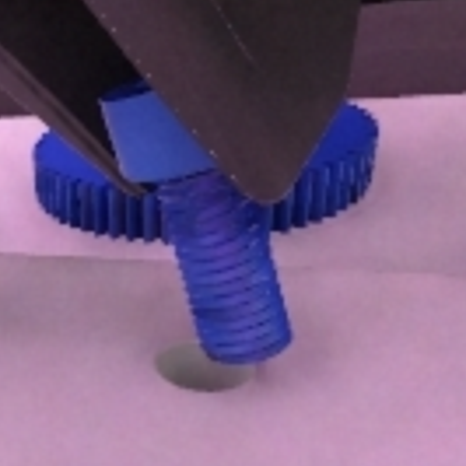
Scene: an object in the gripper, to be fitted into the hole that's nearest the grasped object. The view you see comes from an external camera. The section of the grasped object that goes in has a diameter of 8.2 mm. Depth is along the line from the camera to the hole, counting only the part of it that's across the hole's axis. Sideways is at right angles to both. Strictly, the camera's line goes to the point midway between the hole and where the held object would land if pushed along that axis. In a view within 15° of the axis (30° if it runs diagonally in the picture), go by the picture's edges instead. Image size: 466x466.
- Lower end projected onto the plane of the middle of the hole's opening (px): [244, 367]
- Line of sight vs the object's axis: 62.0°
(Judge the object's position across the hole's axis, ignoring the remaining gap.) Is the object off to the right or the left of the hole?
It's off to the right.
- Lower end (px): [246, 343]
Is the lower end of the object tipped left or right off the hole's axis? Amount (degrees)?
15.6° right
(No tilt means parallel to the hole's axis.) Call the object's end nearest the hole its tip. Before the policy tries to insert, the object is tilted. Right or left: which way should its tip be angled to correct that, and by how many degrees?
Left, 15.6 degrees
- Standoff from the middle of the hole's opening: 2.9 mm
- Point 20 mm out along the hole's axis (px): [210, 183]
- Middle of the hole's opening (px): [203, 363]
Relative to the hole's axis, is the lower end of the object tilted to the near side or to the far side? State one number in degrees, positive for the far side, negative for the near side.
-4.7
